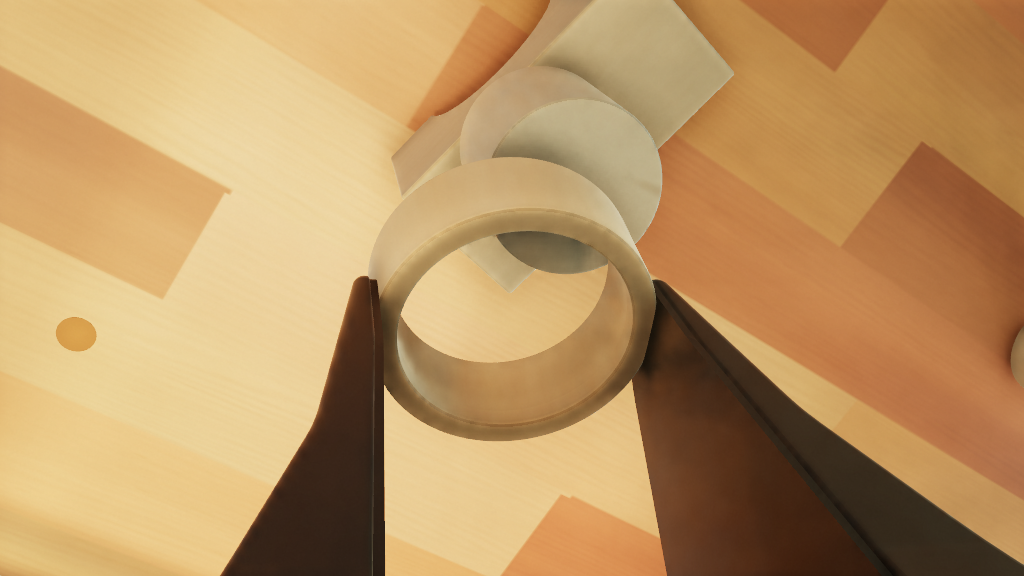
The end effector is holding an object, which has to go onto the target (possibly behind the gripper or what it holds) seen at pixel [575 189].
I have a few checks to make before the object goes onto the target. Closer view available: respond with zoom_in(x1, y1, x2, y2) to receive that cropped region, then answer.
zoom_in(290, 0, 820, 530)
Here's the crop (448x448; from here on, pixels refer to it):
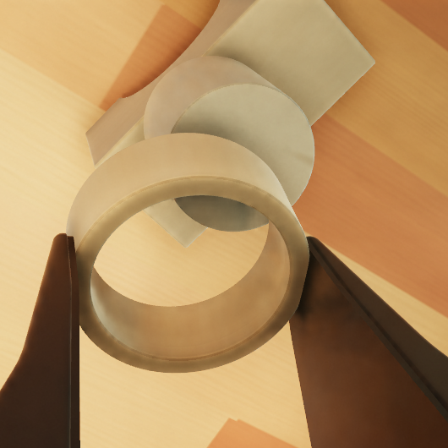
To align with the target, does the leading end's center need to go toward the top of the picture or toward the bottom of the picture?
Up
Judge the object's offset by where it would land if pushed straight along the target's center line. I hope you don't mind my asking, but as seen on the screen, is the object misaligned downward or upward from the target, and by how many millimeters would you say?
Downward, 10.8 mm
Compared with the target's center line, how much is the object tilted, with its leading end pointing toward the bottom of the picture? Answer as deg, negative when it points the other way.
-11.1
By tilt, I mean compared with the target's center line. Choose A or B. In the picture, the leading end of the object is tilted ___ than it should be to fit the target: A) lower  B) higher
B
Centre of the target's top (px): (241, 160)
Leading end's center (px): (178, 233)
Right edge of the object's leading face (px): (287, 227)
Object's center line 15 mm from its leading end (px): (191, 282)
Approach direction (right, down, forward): [-0.18, -0.38, 0.91]
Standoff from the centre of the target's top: 7.0 mm
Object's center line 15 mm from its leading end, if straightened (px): (194, 267)
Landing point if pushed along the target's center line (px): (172, 219)
